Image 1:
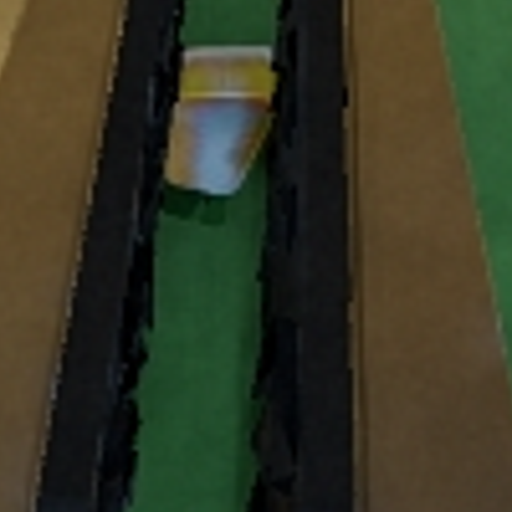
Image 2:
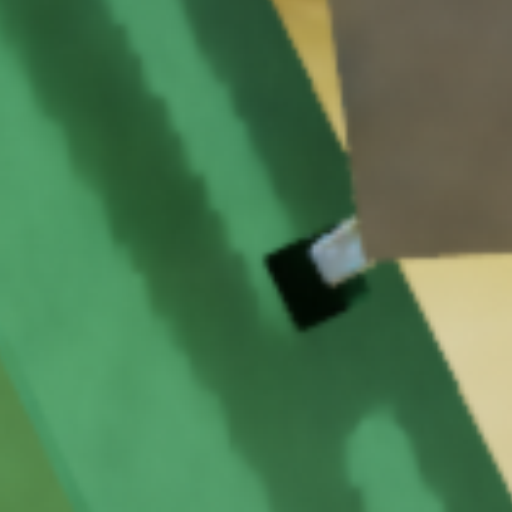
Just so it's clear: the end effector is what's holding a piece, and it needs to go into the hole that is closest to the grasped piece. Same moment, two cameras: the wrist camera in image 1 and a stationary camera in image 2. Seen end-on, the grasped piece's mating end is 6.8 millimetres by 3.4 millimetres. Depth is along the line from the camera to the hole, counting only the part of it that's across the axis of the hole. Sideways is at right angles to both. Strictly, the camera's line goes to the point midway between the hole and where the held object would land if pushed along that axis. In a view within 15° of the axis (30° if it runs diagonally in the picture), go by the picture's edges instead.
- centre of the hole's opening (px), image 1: (172, 178)
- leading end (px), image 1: (201, 176)
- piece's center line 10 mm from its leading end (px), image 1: (222, 105)
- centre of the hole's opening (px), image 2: (317, 277)
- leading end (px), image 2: (327, 261)
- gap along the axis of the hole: 2.3 mm
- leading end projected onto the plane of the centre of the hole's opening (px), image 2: (299, 274)
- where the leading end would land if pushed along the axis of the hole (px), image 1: (191, 192)
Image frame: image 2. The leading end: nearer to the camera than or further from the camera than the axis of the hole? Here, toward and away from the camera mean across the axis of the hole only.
nearer
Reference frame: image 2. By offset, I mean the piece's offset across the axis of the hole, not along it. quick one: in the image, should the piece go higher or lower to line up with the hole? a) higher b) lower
b
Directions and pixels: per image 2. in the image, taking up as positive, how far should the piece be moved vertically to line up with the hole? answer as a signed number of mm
-0.6 mm
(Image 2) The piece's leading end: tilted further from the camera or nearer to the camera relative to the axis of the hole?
nearer
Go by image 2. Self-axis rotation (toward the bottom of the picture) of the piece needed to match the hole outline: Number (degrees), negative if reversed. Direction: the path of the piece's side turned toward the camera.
-2.9
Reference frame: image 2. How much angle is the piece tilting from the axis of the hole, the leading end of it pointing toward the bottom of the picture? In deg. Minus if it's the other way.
+4.5
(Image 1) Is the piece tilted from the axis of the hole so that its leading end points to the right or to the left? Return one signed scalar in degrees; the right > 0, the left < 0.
+6.3
